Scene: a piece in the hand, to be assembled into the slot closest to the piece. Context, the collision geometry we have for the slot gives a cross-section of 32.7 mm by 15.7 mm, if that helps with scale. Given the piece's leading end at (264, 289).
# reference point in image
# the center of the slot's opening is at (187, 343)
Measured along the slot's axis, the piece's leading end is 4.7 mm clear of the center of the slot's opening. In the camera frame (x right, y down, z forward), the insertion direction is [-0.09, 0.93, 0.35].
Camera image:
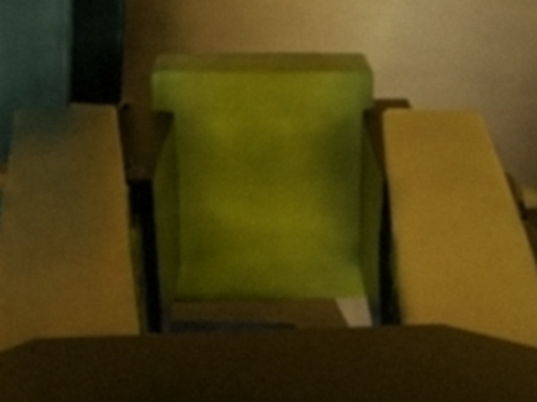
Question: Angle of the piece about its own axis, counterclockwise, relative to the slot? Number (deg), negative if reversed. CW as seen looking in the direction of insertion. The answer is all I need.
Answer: -8
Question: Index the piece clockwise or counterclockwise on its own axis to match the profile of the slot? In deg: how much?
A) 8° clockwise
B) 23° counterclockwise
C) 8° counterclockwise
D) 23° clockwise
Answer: C
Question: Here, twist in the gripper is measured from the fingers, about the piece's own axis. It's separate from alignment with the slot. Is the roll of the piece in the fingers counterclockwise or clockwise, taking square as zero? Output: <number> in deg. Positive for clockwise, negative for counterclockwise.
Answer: 0
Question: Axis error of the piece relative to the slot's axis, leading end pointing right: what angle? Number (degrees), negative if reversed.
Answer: 5
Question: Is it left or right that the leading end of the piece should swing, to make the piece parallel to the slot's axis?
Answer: left
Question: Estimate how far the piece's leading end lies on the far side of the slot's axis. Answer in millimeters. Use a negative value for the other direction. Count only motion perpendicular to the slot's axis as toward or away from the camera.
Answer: 10.2
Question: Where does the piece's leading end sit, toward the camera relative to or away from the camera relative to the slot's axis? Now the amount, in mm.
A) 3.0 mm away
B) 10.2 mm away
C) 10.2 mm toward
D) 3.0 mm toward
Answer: B
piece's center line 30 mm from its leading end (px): (261, 80)
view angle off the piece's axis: 69°
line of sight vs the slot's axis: 66°
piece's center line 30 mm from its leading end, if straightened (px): (282, 81)
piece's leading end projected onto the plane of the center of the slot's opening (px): (261, 319)
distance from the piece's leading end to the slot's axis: 14.4 mm
